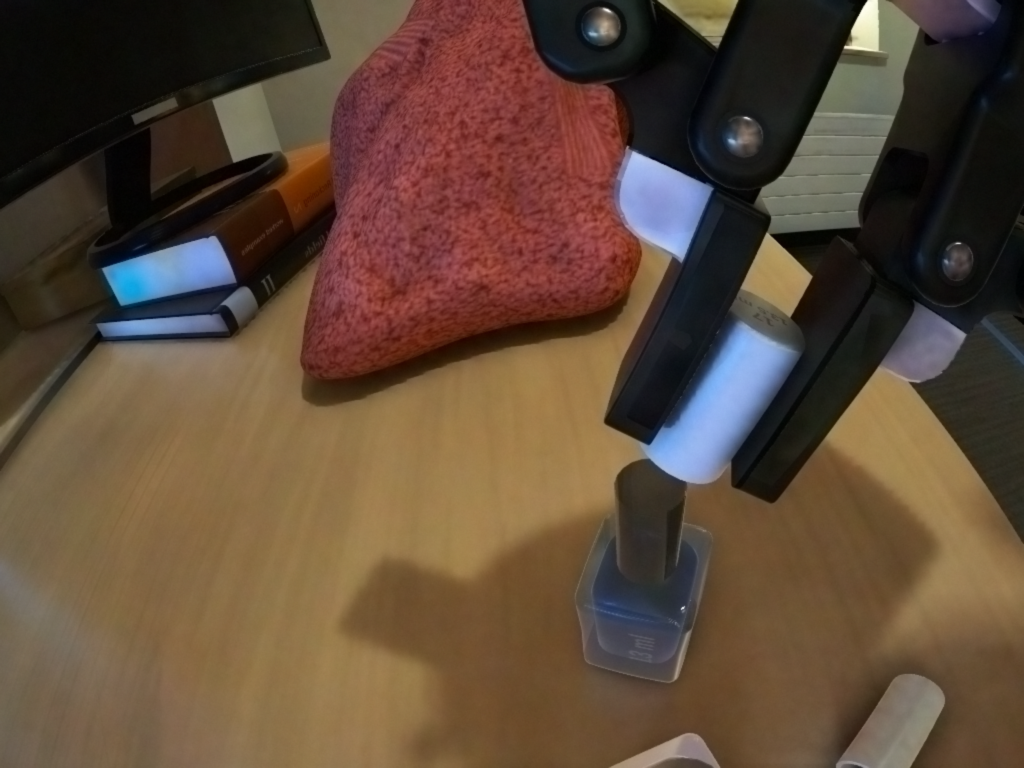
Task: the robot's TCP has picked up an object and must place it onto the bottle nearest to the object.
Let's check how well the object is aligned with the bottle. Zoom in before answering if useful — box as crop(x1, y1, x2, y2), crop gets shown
crop(470, 270, 820, 620)
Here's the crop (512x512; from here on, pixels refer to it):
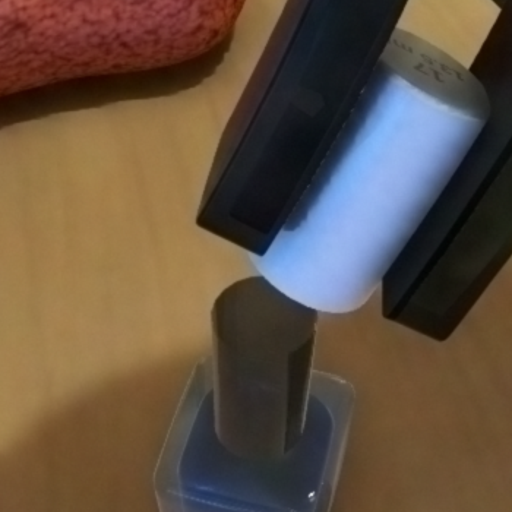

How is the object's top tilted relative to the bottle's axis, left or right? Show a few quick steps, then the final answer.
Bottom at (308, 258)
20 mm back along its center line: (392, 122)
If it were straight, that would be at (315, 120)
The difference has a component of 79.5 px right
At about 9.56 px/mm, that's 79.5 / 9.56 = 8.3 mm
Its top leans asin(8.3 / 20) = 25° that way, so its bottom points left
Answer: right

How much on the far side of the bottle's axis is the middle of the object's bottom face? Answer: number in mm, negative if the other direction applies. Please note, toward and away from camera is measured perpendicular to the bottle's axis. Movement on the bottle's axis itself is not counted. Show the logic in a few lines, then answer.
Bottom at (308, 258), bottle at (264, 314)
Gap along the axis ≈ 7.0 mm
Pushed straight on, it lands at (305, 297)
Its miss has a component of 19.0 px farther from the camera
Scale that way ≈ 6.24 px/mm
Offset = 19.0 / 6.24 = 3.0 mm
Answer: 3.0

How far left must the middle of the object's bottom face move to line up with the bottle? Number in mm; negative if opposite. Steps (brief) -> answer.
Bottom at (308, 258), bottle at (264, 314)
Gap along the axis ≈ 7.0 mm
Pushed straight on, it lands at (305, 297)
Its miss has a component of 39.7 px right
Scale that way ≈ 8.07 px/mm
Offset = 39.7 / 8.07 = 4.9 mm
Answer: 4.9

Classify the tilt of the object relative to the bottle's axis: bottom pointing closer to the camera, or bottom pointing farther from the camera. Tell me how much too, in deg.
closer, 8°

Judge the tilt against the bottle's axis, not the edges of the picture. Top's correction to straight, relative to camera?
8° toward the camera.
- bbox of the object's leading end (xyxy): [242, 208, 370, 313]
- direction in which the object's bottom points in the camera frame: [-0.28, 0.76, 0.58]
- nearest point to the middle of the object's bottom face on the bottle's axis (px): (265, 276)
